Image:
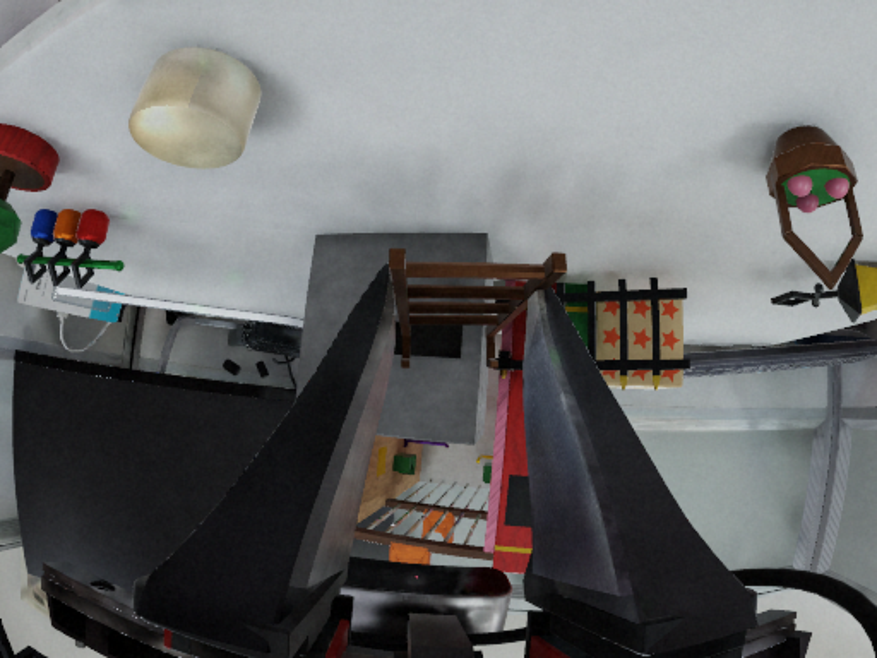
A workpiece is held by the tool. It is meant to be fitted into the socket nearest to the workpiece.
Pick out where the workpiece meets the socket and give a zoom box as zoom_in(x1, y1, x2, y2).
zoom_in(300, 110, 680, 490)
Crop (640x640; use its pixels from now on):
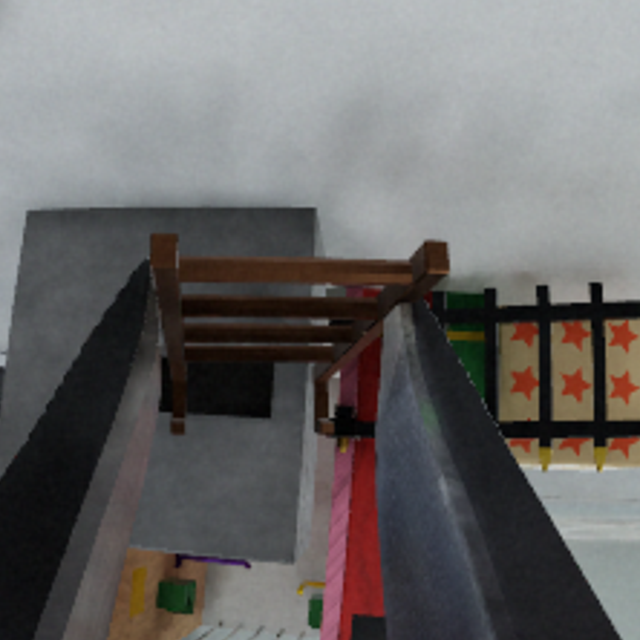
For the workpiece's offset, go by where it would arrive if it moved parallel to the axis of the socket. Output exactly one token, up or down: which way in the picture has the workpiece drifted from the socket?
down
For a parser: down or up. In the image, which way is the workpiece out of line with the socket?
down
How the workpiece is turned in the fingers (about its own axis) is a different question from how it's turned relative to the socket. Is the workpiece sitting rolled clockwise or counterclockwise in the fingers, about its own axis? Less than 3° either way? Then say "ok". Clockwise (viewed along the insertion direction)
Counterclockwise
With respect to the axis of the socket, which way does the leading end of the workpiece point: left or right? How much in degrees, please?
13° left
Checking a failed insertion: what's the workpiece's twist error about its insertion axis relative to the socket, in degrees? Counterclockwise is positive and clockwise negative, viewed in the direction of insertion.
5°
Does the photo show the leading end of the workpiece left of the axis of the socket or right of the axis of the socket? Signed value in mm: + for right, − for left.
14.2
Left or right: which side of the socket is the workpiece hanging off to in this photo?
right
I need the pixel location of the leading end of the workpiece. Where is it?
(249, 399)
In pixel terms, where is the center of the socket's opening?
(198, 376)
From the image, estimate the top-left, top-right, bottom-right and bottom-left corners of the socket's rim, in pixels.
(131, 336), (276, 342), (270, 418), (124, 409)
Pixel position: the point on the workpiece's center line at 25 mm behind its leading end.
(260, 381)
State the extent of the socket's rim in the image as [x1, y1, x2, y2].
[124, 336, 276, 418]
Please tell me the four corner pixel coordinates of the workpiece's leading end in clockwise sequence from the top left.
(172, 365), (325, 366), (326, 433), (172, 433)
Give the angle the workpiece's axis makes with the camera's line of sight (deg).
9
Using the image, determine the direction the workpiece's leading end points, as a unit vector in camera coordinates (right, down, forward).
[-0.05, 0.17, 0.98]
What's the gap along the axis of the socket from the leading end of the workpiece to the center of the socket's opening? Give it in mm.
Hard to tell from this far: probably 5 to 23 mm. A closer look would help.
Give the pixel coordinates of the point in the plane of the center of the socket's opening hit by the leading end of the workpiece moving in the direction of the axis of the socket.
(257, 405)
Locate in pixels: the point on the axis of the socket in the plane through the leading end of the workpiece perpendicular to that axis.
(187, 368)
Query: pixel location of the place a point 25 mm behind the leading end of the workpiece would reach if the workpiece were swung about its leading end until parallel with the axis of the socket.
(229, 384)
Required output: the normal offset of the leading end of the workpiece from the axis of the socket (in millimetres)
16.0
